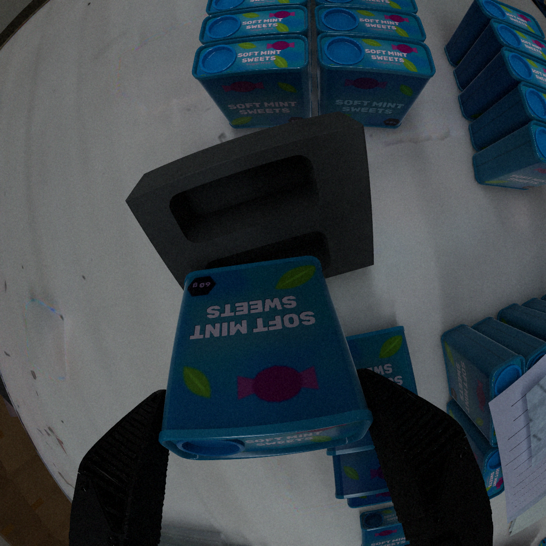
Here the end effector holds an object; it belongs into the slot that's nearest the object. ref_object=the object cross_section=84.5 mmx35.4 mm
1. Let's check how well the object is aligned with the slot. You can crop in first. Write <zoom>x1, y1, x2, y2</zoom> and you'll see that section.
<zoom>60, 180, 370, 490</zoom>
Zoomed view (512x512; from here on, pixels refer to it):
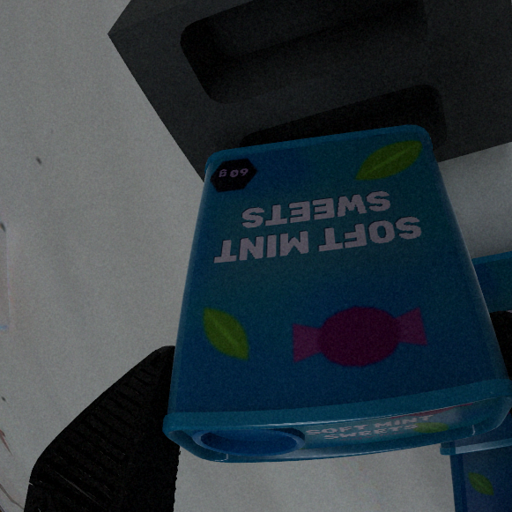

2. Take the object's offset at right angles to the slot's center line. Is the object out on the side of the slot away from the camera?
No

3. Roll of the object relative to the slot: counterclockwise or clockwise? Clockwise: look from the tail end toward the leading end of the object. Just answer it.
Clockwise

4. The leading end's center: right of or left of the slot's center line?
Left

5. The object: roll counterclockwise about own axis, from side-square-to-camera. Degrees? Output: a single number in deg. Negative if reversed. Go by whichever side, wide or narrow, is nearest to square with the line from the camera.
5

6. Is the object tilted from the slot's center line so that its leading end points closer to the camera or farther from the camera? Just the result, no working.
Farther

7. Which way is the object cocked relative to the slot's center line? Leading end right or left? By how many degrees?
Right, 1°

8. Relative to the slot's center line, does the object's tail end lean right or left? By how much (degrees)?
Left, 1°
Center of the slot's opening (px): (345, 142)
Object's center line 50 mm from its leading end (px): (328, 283)
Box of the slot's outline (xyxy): [232, 79, 449, 196]
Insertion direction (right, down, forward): [-0.11, -0.67, 0.73]
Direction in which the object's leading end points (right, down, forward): [-0.10, -0.63, 0.77]
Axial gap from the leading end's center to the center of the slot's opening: 20.7 mm
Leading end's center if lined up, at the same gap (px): (350, 177)
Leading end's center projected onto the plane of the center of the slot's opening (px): (317, 138)
